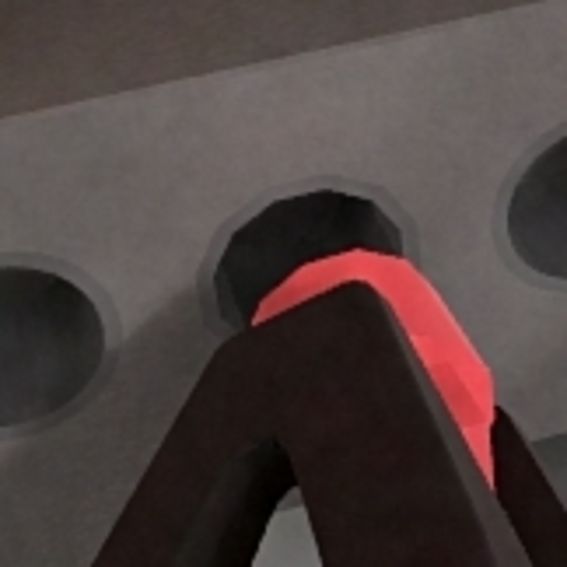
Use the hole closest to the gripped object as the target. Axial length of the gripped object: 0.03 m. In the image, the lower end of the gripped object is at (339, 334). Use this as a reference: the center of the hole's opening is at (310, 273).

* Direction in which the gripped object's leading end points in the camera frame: [-0.38, -0.48, 0.79]
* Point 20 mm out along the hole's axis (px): (371, 411)
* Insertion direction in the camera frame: [-0.32, -0.54, 0.78]
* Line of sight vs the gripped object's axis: 39 degrees
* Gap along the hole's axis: 14.1 mm
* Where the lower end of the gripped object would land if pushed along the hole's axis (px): (298, 241)
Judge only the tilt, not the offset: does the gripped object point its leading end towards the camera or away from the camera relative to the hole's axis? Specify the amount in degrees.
Away, 2 degrees
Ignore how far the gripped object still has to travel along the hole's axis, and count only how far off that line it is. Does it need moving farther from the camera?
Yes.
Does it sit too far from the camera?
No.
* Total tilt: 5 degrees
